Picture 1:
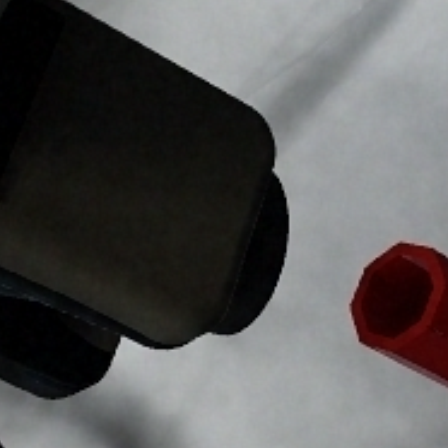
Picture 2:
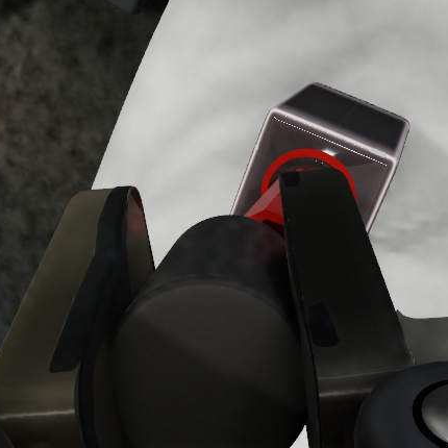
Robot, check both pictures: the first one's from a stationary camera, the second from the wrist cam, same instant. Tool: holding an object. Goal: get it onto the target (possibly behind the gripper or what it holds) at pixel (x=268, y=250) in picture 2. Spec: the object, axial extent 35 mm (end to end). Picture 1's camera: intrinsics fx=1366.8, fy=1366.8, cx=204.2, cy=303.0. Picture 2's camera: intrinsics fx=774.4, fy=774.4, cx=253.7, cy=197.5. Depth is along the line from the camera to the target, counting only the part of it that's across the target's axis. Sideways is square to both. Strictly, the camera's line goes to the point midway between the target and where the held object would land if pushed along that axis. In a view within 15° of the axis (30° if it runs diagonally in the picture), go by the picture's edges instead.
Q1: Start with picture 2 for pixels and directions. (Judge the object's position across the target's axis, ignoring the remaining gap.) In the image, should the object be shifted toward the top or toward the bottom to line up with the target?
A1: Toward the bottom
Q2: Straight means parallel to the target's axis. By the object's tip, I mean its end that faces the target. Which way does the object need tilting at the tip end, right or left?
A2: Right
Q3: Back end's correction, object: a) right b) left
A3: b
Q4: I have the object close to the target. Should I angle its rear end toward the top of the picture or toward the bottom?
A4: Bottom
